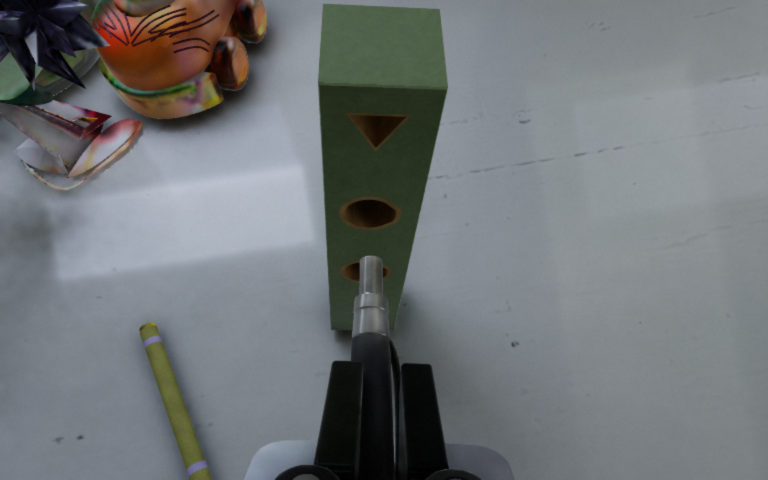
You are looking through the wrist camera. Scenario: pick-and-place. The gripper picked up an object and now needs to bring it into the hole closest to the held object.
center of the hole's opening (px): (370, 214)
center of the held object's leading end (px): (371, 259)
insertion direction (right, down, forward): [-0.02, -0.86, 0.51]
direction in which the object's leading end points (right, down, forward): [-0.01, -0.89, 0.46]
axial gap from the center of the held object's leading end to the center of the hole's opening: 22 mm
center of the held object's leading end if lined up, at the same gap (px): (370, 277)
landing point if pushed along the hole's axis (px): (370, 193)

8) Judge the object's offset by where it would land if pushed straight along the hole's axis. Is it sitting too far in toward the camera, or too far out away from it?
Too far in toward the camera

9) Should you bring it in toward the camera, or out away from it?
Out away from it

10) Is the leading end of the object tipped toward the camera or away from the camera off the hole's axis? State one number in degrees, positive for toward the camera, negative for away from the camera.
3

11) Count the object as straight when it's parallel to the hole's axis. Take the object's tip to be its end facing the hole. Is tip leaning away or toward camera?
toward

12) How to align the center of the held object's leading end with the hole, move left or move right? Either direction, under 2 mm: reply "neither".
neither

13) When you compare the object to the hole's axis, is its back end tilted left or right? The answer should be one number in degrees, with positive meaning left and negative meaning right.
0

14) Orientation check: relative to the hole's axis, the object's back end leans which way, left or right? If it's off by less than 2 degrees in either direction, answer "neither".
neither
